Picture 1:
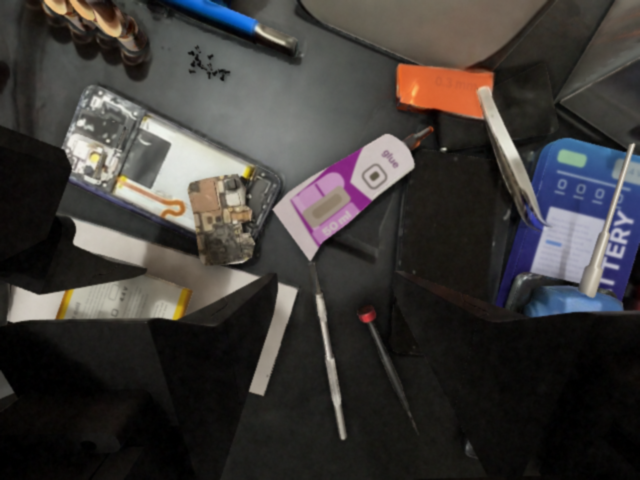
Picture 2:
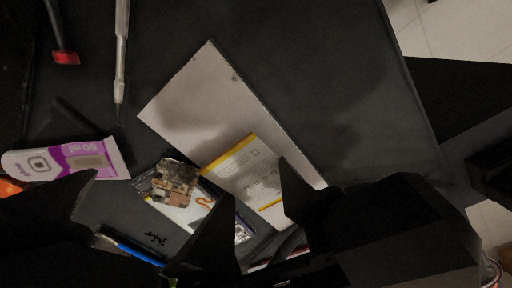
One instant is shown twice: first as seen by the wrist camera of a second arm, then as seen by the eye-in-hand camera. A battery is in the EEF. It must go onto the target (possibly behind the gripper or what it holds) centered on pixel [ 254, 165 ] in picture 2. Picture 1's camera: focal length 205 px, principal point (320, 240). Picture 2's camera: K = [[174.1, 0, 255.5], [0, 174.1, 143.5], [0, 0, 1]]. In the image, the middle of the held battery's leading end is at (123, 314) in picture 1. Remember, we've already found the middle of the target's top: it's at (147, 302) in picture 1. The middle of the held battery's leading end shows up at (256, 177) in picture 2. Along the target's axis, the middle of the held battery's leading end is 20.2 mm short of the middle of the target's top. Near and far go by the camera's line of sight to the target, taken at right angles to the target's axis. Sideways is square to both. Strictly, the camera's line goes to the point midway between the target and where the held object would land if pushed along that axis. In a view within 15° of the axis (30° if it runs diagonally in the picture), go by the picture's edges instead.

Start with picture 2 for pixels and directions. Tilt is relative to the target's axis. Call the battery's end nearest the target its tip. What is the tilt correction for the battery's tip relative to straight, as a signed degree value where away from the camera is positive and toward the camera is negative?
+8°
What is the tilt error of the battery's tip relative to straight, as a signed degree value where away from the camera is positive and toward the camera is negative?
-8°
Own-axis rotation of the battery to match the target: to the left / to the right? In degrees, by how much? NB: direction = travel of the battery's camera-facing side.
Right, 1°
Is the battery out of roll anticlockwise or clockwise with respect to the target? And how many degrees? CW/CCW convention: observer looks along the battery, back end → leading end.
Anticlockwise, 1°
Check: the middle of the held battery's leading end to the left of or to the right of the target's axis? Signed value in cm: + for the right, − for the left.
0.10
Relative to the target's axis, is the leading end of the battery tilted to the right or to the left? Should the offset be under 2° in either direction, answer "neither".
neither
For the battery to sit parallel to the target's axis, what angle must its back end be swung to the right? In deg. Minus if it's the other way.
-1
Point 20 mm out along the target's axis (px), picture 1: (124, 312)
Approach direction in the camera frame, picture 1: [-0.02, -0.04, 1.00]
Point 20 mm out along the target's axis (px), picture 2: (255, 177)
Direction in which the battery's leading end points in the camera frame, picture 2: [-0.06, -0.61, 0.79]
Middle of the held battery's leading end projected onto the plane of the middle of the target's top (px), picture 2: (255, 165)
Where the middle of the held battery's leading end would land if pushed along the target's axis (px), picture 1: (146, 304)
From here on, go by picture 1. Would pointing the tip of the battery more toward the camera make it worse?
Yes
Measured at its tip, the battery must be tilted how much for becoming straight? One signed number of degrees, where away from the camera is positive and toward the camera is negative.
+3°
